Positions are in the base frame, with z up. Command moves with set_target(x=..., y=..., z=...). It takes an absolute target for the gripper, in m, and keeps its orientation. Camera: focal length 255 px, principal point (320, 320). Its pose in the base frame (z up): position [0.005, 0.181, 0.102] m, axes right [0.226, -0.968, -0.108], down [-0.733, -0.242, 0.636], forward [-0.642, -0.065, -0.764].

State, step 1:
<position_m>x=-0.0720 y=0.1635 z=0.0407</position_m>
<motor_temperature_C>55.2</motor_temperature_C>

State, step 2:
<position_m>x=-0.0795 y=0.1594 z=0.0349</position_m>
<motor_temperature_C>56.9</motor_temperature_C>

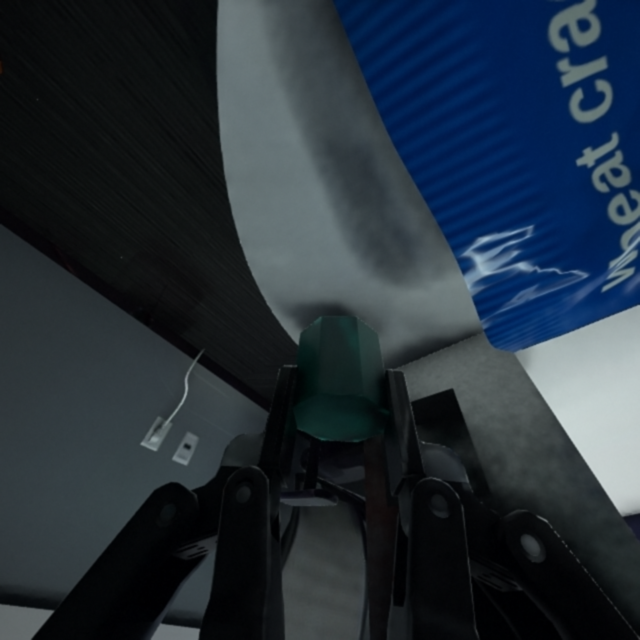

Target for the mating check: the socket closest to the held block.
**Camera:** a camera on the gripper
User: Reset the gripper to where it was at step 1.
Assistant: set_target(x=-0.0720, y=0.1635, z=0.0407)
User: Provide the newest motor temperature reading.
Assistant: 56.9 C
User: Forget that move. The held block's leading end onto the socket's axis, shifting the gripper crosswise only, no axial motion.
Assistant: set_target(x=-0.0701, y=0.1527, z=0.0506)
